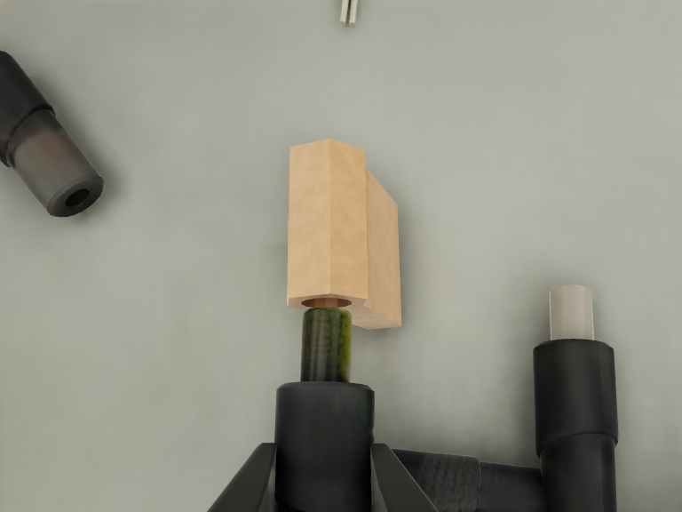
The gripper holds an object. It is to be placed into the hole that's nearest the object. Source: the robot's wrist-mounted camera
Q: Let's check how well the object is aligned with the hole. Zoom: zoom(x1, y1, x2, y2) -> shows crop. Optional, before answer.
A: zoom(210, 242, 480, 512)
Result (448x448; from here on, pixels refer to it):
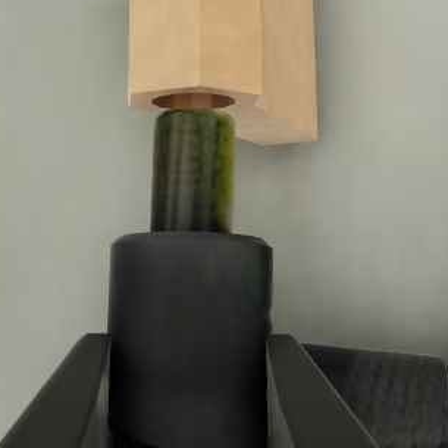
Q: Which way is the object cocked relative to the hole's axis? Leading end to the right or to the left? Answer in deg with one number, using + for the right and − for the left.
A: +2
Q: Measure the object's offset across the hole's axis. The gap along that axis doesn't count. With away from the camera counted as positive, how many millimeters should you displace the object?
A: 3 mm
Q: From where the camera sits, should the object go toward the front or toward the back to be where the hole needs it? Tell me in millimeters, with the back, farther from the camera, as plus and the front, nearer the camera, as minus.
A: +3 mm
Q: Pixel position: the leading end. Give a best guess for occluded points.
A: x=194, y=116
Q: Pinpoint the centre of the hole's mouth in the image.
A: x=193, y=101
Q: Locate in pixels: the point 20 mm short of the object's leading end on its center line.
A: x=190, y=297
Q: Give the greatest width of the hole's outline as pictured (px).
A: 84
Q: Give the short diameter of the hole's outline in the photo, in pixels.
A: 17
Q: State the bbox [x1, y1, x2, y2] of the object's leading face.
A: [154, 107, 235, 124]
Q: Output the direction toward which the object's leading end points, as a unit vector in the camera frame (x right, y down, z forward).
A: [0.02, -0.95, 0.30]
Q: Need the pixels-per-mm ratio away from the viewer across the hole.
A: 1.8
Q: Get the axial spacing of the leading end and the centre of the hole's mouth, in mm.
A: 2
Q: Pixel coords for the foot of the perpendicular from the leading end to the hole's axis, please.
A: x=193, y=121
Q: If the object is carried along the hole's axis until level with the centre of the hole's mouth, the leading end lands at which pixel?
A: x=194, y=96
